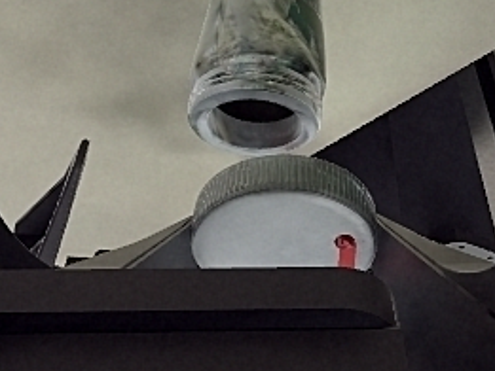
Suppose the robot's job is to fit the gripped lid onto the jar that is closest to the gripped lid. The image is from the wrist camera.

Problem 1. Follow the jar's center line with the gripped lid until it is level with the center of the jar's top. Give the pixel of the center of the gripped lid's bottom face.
(289, 124)
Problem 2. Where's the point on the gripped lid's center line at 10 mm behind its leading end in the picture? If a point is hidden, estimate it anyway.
(284, 248)
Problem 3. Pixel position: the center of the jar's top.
(254, 125)
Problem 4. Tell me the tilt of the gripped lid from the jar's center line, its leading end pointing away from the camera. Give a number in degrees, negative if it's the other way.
13
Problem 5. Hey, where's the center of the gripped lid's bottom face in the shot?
(285, 213)
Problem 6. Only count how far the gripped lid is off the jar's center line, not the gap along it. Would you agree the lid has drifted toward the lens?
Yes
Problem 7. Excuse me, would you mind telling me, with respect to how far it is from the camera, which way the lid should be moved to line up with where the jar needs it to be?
Farther from the camera
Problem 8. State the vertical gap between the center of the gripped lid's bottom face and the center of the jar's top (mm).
28.1 mm
